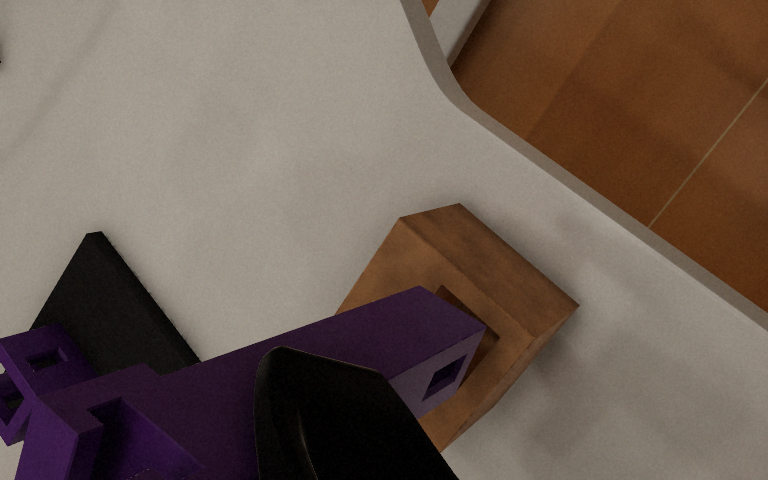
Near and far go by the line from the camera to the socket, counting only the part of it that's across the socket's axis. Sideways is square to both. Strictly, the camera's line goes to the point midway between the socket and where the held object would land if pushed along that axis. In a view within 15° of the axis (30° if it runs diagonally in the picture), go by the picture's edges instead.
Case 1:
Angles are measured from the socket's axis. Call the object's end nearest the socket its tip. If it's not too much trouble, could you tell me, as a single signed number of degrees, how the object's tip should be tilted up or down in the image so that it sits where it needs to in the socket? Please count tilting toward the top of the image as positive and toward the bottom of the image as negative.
+2°
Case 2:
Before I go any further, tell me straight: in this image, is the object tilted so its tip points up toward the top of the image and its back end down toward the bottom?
No
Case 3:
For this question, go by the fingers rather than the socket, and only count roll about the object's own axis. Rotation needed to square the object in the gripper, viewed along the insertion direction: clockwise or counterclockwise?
Clockwise
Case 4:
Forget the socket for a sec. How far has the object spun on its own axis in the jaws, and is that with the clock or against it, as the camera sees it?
14 degrees against the clock
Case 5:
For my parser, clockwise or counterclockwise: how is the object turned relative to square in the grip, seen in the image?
counterclockwise
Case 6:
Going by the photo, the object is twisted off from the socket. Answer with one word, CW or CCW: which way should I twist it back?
CW
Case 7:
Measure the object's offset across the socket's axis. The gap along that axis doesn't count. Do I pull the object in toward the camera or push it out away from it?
Push it out away from the camera, 7.3 mm.
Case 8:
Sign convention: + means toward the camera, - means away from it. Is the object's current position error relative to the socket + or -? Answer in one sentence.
The error is +.
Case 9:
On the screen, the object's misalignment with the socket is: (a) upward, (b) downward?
(a) upward
